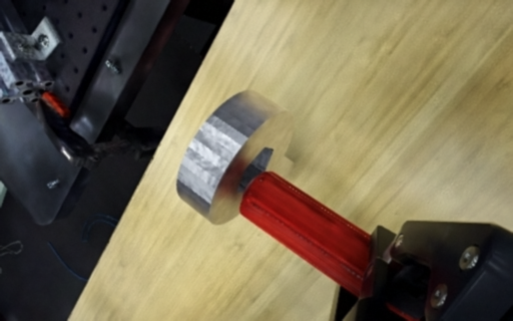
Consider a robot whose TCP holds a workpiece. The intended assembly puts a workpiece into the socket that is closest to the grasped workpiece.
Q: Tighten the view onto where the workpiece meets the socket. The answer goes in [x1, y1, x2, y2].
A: [190, 90, 410, 310]
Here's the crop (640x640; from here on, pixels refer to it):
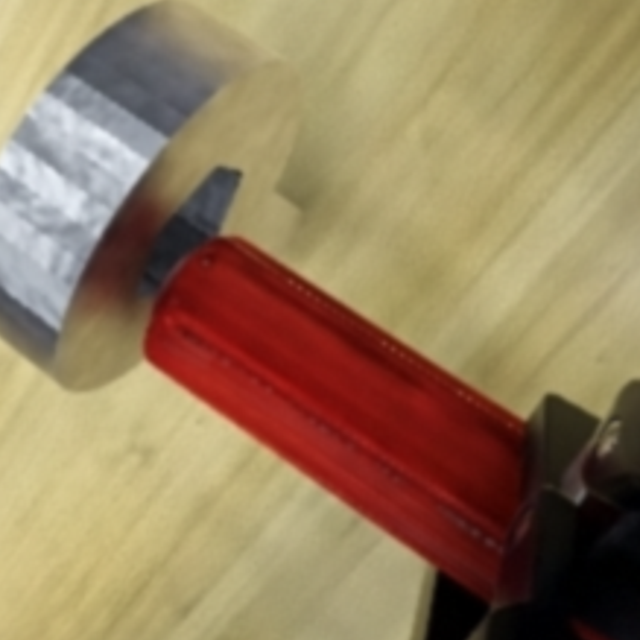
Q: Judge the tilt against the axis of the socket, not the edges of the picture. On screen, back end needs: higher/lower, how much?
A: Lower, 2°
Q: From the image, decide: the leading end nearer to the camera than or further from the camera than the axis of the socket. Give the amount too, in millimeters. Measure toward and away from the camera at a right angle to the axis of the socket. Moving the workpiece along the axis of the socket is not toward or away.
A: 3 mm further
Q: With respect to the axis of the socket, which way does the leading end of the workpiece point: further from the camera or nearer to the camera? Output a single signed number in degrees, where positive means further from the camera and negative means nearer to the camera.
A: -2
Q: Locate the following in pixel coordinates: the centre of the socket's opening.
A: [190, 233]
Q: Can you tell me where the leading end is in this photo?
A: [170, 281]
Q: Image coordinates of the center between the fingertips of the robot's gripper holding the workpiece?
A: [538, 510]
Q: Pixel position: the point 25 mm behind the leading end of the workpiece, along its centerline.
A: [286, 360]
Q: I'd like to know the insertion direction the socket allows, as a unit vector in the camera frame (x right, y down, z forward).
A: [-0.78, -0.54, 0.31]
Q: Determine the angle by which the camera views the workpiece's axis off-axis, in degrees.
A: 75
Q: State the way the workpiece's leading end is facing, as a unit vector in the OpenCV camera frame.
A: [-0.81, -0.52, 0.28]
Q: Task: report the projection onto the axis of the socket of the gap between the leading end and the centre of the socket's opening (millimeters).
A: 1
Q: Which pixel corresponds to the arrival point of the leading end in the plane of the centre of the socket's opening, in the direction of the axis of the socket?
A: [164, 277]
